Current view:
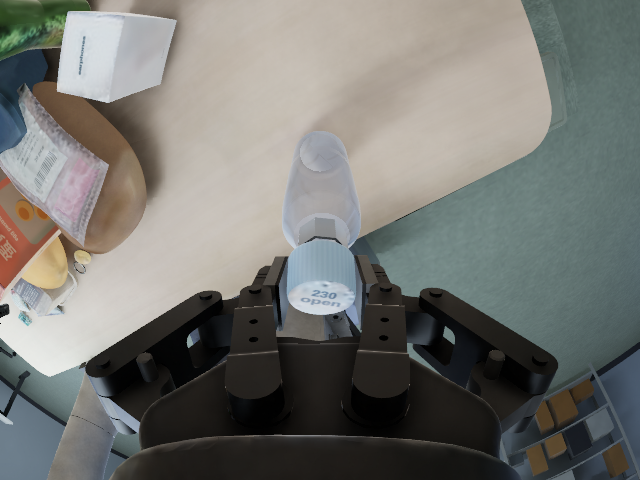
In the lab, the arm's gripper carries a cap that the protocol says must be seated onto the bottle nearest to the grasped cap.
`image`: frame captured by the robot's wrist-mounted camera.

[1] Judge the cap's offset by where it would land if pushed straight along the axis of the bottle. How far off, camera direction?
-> 2.5 mm too close to the camera.
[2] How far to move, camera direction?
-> 2.5 mm away from the camera.
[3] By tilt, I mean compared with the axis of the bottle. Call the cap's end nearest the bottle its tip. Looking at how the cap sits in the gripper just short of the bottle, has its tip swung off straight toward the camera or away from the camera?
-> Its tip has swung 13° toward the camera.
